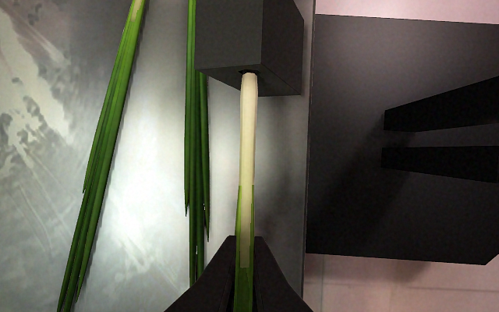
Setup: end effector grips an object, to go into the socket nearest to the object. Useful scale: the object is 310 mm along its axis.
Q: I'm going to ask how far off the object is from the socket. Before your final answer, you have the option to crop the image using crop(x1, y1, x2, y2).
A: crop(190, 40, 290, 140)
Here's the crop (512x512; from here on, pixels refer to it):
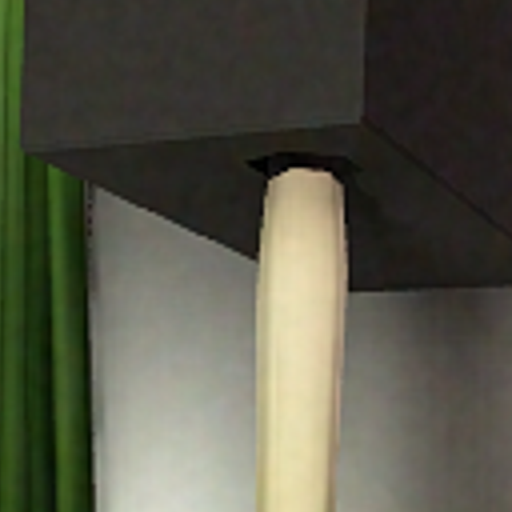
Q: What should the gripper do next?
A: Swing the object's tail end 11° farther from the camera, pivoting on its leading end. Then guide it straight in.
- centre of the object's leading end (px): (305, 169)
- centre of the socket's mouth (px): (305, 167)
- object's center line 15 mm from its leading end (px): (300, 347)
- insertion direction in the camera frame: [0.04, -1.00, -0.02]
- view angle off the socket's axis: 75°
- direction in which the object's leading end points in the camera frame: [0.03, -0.99, 0.17]
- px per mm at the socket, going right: 12.4
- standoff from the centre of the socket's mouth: 0 mm
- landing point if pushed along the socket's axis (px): (305, 166)
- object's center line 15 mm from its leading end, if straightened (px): (298, 356)
